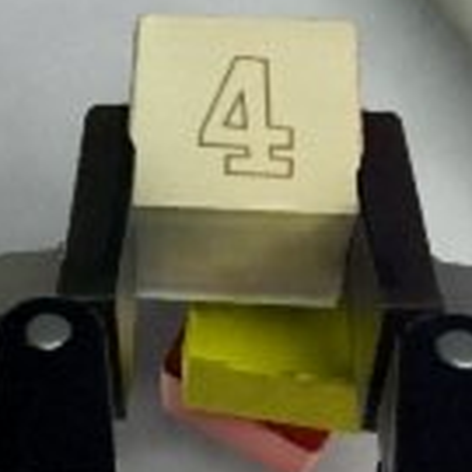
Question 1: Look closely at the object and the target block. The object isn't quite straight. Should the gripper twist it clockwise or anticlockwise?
clockwise
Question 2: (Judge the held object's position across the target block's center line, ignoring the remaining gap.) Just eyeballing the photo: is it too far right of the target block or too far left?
It's too far left.
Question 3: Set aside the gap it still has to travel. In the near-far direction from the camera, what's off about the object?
It's too far from the camera.
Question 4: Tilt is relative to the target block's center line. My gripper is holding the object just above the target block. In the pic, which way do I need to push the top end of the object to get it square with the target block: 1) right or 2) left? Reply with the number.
1
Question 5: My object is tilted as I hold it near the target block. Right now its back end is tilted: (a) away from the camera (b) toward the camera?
a
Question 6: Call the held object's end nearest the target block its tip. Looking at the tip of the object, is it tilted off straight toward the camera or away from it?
Toward
